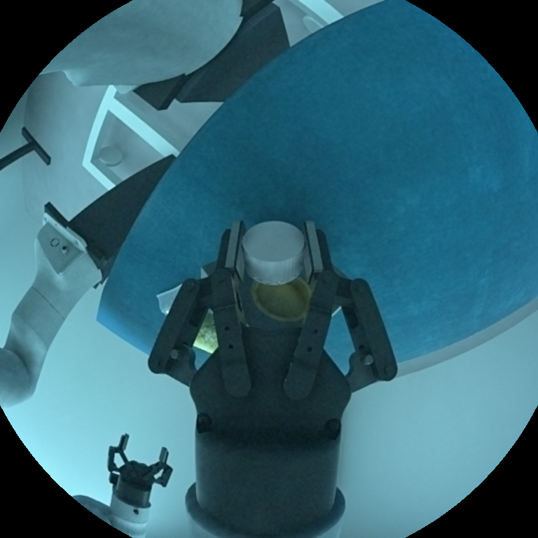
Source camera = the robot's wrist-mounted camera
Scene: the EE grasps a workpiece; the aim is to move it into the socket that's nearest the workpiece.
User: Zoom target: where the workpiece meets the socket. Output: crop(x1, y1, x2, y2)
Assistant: crop(170, 240, 350, 420)
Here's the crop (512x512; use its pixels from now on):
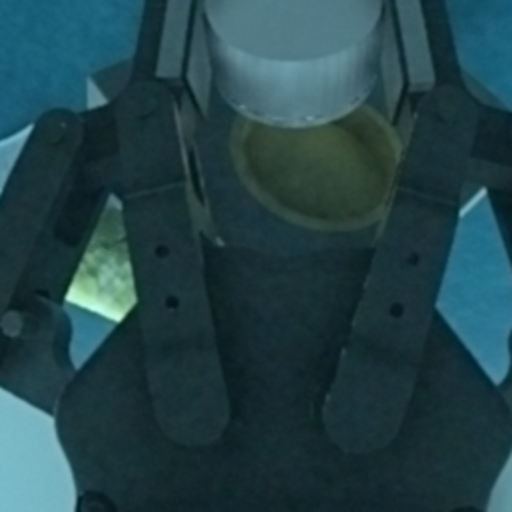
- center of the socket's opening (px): (321, 150)
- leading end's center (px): (295, 61)
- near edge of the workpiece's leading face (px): (270, 126)
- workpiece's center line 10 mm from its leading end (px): (294, 32)
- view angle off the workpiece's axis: 43°
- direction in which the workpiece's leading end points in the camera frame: [0.04, 0.66, 0.75]
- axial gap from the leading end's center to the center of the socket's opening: 34.1 mm
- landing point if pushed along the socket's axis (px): (268, 145)
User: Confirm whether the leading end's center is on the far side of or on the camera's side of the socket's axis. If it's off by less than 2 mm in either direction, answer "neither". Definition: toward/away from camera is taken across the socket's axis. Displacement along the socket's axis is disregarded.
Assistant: camera's side
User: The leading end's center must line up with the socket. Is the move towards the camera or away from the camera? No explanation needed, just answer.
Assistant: away
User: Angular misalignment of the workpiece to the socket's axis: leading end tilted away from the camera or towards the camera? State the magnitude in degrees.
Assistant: away, 7°
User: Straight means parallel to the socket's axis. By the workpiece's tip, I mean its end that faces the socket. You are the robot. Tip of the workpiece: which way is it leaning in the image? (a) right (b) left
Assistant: a
